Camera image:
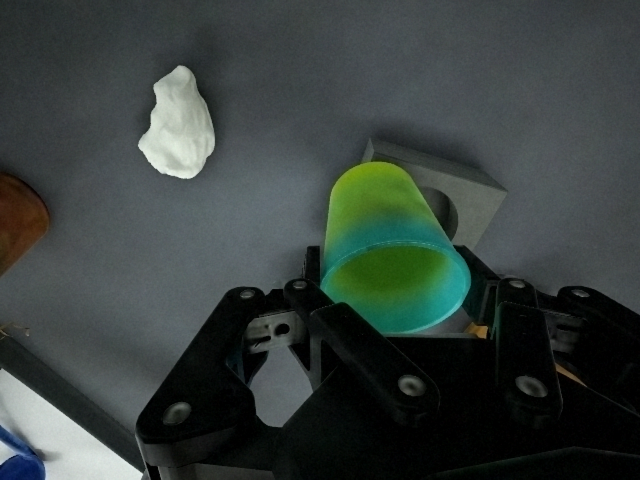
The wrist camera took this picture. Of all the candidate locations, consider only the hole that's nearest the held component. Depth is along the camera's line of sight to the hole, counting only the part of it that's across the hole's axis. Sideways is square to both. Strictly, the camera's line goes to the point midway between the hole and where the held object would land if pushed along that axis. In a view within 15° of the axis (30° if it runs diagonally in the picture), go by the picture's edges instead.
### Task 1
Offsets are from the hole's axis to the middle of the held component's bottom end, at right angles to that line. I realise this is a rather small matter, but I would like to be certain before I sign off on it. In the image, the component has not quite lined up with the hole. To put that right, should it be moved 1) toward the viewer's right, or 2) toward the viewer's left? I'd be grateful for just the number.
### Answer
1

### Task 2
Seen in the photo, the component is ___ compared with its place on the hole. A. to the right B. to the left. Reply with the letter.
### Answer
B

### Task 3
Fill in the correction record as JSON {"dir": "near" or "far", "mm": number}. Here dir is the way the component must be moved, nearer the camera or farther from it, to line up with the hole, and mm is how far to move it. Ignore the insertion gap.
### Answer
{"dir": "far", "mm": 31}

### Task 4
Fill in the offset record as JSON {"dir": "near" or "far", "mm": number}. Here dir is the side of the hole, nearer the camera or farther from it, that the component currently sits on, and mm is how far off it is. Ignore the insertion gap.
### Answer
{"dir": "near", "mm": 31}

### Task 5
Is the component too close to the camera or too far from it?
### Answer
Too close

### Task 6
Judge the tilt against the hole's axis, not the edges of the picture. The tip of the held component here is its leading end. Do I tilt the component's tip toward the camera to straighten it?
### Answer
No.

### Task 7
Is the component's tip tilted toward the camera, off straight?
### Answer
Yes.
